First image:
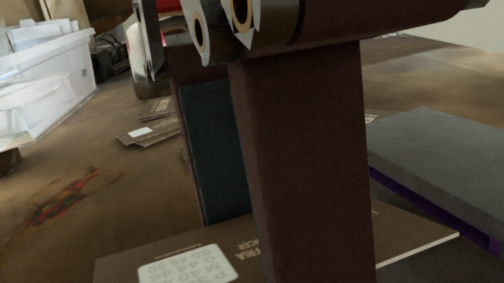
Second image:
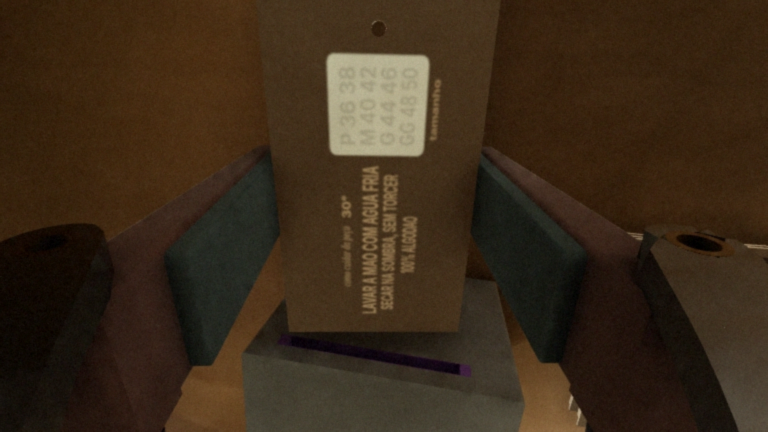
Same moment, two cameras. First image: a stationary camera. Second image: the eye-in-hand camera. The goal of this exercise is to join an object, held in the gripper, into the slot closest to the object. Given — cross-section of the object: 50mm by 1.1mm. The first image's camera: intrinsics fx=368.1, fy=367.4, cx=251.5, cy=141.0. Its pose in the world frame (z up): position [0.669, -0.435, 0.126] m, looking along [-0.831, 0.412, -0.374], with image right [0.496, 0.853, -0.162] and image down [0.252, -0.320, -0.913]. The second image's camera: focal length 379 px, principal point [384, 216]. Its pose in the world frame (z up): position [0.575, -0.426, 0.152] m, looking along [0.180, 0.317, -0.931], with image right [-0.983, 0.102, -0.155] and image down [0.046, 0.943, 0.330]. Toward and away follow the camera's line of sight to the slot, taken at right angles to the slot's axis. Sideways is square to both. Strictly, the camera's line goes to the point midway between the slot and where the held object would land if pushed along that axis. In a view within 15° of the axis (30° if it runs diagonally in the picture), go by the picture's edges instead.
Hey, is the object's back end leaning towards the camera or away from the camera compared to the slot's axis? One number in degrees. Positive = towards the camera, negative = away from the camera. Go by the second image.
3.8
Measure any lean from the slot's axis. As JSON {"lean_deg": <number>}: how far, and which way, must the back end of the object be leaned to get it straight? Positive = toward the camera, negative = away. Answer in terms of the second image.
{"lean_deg": -3.8}
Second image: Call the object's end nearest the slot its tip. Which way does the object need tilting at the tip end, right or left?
Left
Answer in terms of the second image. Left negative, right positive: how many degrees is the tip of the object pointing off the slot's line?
2.9°
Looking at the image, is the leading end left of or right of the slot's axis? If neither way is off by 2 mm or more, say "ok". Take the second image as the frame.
ok
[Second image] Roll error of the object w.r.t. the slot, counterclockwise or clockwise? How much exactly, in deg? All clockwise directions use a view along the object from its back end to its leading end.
counterclockwise, 10.8 degrees
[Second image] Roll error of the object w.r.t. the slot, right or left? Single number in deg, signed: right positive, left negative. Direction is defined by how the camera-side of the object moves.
10.8
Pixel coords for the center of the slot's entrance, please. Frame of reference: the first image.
[412, 197]
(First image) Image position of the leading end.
[388, 205]
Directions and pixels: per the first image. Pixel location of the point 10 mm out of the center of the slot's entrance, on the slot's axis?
[386, 207]
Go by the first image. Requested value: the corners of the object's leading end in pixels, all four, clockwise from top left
[342, 185], [458, 231], [459, 235], [342, 188]
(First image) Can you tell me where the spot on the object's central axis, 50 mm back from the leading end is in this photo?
[238, 256]
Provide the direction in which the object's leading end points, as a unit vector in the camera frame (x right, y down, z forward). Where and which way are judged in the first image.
[0.92, -0.22, 0.32]
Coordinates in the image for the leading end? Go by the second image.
[374, 330]
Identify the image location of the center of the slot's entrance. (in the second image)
[372, 354]
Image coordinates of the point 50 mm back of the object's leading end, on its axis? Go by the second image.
[376, 168]
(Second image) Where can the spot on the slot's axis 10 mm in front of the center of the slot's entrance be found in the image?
[374, 327]
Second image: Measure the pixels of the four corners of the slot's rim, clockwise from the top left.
[291, 335], [460, 364], [460, 375], [285, 344]
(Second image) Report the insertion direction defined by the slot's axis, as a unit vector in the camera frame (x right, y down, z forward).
[-0.07, 0.94, 0.34]
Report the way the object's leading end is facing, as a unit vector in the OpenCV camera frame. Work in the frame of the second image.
[-0.02, 0.91, 0.41]
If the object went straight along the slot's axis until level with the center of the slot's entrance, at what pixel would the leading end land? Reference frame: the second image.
[372, 354]
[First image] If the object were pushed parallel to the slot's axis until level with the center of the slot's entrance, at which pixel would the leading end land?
[412, 196]
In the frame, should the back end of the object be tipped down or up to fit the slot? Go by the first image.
down
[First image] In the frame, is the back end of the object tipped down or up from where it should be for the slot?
up
